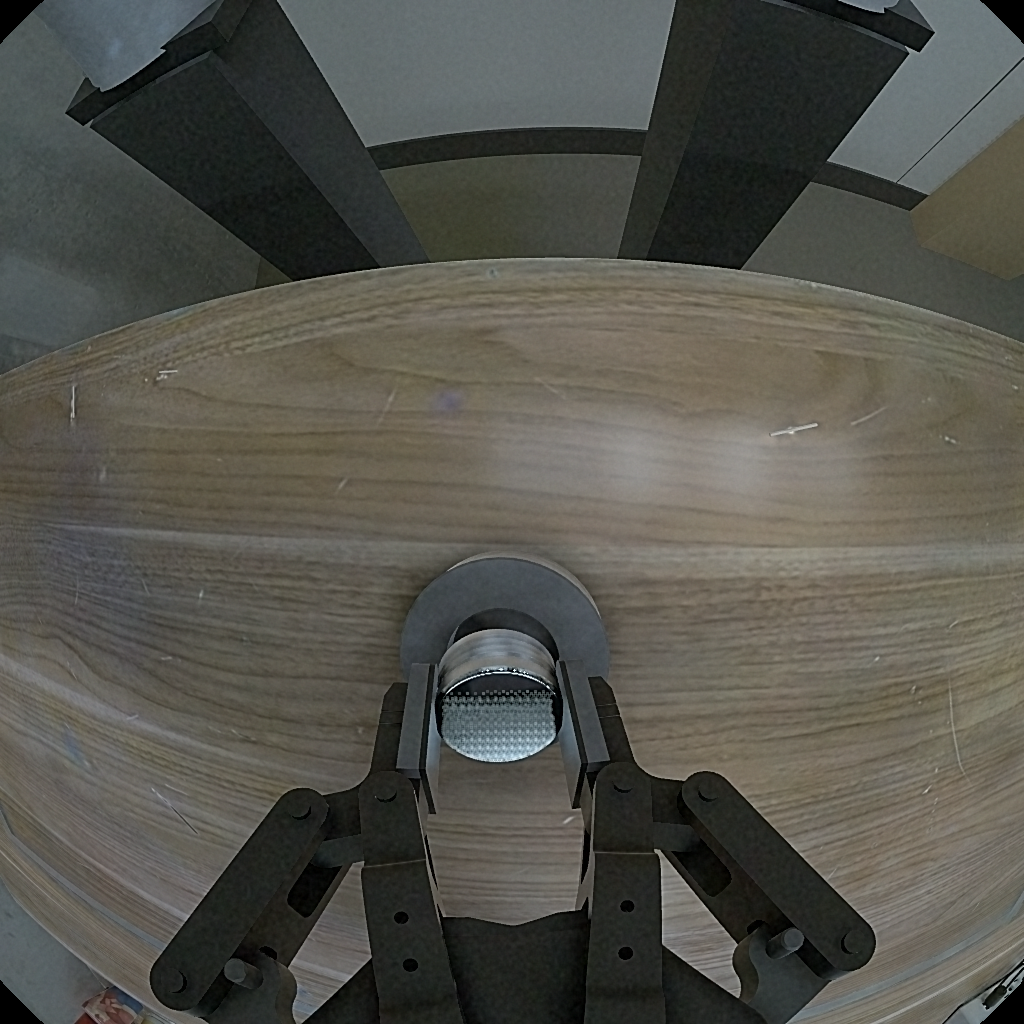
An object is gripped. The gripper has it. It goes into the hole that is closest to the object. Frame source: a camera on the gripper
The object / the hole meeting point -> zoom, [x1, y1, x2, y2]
[400, 580, 620, 800]
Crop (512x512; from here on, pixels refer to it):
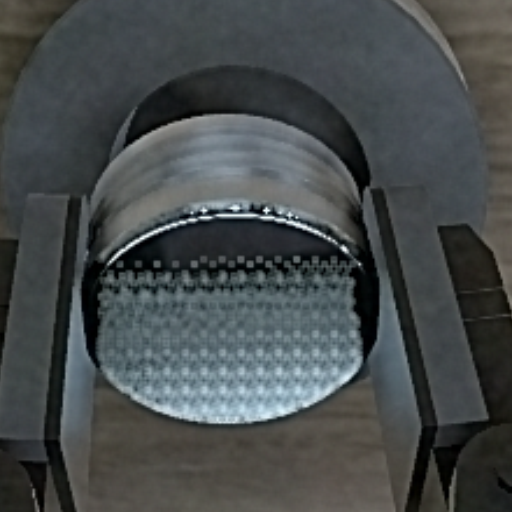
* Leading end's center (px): (225, 229)
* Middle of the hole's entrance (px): (237, 193)
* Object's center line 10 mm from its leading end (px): (228, 279)
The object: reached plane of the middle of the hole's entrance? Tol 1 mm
No
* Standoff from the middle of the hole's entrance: 13 mm
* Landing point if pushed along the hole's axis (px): (236, 195)
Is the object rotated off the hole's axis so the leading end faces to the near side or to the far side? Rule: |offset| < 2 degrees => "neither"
Near side
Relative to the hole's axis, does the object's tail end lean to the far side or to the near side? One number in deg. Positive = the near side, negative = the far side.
-13
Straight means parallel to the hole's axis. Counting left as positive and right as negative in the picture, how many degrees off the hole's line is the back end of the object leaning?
-13°
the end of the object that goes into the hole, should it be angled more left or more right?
right
